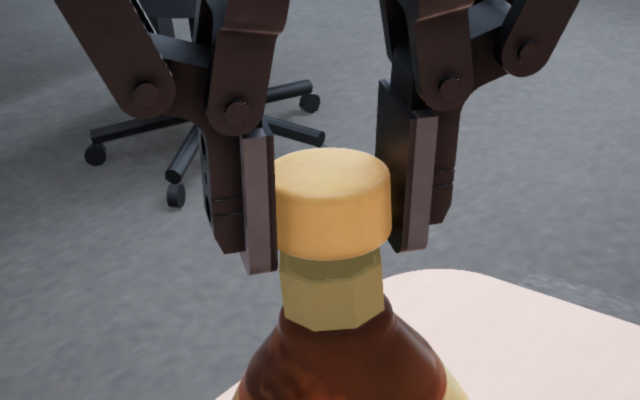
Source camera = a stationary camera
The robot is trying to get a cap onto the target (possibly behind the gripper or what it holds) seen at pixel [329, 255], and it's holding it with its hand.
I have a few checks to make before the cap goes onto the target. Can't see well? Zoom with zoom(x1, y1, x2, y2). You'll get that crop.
zoom(230, 160, 440, 370)
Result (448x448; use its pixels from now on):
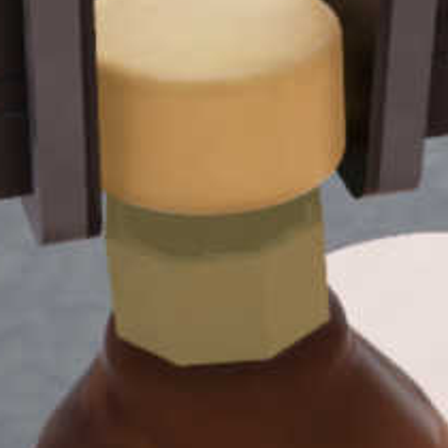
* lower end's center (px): (208, 152)
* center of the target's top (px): (212, 204)
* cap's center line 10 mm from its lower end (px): (206, 73)
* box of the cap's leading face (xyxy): [72, 93, 345, 219]
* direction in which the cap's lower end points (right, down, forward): [0.03, 0.90, 0.43]
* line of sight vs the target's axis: 59.7°
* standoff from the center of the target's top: 2.3 mm
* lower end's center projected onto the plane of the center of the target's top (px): (210, 170)
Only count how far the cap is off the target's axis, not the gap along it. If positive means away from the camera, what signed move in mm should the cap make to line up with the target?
-7.8 mm
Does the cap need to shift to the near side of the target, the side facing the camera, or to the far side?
near
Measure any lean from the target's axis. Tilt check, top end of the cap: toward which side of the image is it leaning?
Right
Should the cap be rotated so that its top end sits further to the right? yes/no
no
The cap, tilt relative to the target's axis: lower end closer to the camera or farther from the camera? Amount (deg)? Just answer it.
1.3° closer
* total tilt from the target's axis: 3.8°
